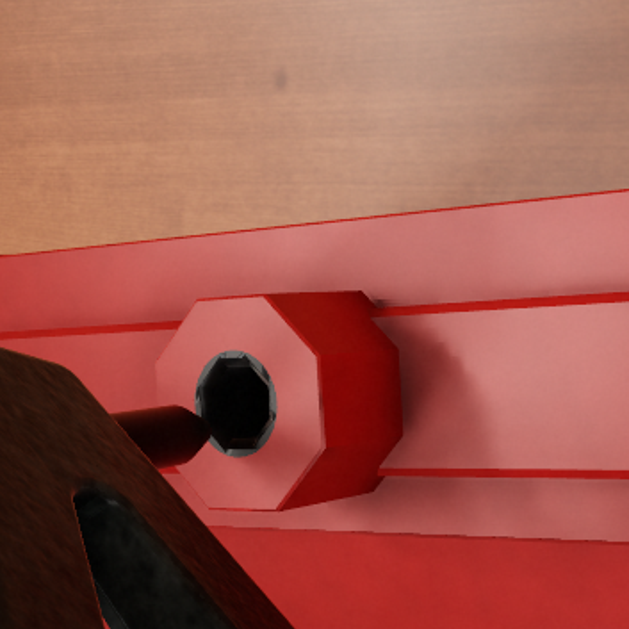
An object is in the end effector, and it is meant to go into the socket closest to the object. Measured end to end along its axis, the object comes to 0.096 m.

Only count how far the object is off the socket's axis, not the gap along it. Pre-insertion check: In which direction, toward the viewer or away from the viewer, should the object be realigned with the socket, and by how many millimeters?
Toward the viewer, 3.2 mm
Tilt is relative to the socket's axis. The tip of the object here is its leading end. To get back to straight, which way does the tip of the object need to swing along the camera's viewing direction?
Toward the camera
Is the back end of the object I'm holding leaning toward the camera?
Yes.
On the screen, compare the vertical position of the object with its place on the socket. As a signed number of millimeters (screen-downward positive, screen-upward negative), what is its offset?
+2.3 mm
